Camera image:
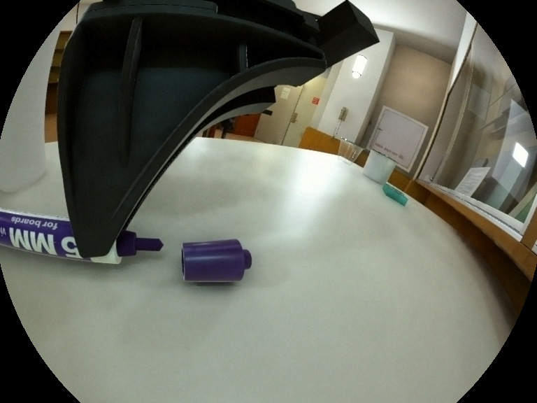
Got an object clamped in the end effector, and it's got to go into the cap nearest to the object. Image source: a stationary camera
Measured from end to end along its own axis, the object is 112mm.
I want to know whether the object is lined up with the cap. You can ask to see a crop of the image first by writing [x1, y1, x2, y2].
[90, 190, 210, 310]
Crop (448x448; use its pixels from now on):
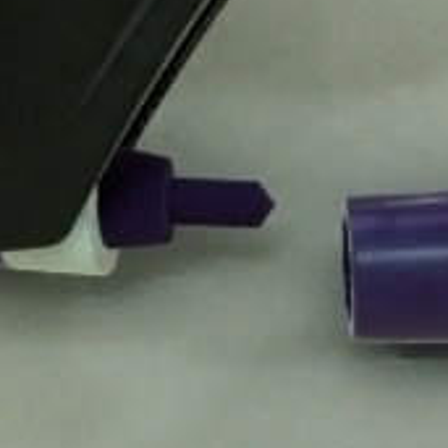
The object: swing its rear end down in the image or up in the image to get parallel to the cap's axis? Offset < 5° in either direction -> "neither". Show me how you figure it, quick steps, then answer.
Leading end at (276,204)
10 mm back along its center line: (187,201)
If it were straight, that would be at (187,201)
The difference has a component of 0.0 px up in the image
At about 9.56 px/mm, that's 0.0 / 9.56 = 0.0 mm
Its rear end leans asin(0.0 / 10) = 0° that way
=> neither
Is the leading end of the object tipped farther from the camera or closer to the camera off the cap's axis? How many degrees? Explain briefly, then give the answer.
If it were straight, the object would be seen about 91° from end-on
It's seen about 90° from end-on
Its rear end leans 91 - 90 = 1° closer to the camera, so its leading end points farther from the camera
=> 1° farther
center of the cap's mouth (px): (346,268)
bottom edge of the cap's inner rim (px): (350,321)
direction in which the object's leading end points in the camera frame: [0.86, 0.07, 0.51]
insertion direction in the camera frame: [0.87, 0.06, 0.50]
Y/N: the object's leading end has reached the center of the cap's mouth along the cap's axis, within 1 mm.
no
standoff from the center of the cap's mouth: 7.4 mm
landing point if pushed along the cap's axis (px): (343,206)
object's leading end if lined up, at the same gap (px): (278,268)
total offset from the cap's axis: 6.9 mm
